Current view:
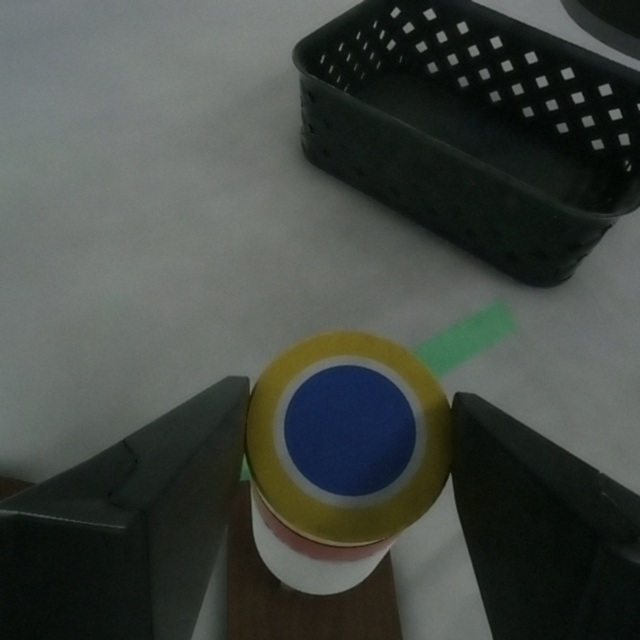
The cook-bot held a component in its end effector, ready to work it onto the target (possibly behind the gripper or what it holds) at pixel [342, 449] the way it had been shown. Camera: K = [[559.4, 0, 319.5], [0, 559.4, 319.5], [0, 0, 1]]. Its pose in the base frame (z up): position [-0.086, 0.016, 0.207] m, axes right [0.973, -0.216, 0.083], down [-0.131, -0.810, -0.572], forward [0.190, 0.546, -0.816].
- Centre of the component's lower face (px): [344, 442]
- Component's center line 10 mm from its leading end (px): [348, 431]
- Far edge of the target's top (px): [365, 372]
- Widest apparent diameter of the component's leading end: 196 px
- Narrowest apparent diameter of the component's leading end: 190 px
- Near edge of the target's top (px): [314, 542]
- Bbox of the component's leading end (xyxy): [248, 352, 440, 545]
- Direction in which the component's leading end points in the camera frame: [-0.05, 0.42, 0.91]
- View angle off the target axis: 23°
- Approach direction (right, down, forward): [-0.08, 0.57, 0.82]
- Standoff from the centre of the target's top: 5.0 mm
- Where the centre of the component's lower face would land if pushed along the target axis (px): [341, 451]

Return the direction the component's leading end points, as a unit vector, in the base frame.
[0.07, 0.17, -0.98]

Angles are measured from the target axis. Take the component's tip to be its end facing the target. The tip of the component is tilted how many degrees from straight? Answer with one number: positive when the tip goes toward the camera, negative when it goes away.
-11°

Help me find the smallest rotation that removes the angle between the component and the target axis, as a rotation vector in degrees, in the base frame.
[-10, 4, 0]

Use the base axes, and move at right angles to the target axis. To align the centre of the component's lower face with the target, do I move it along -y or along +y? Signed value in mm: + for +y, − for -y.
0.4

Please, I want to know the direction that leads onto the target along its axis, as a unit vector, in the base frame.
[0.00, 0.00, -1.00]

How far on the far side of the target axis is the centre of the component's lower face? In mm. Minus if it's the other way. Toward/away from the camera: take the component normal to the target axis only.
-0.5
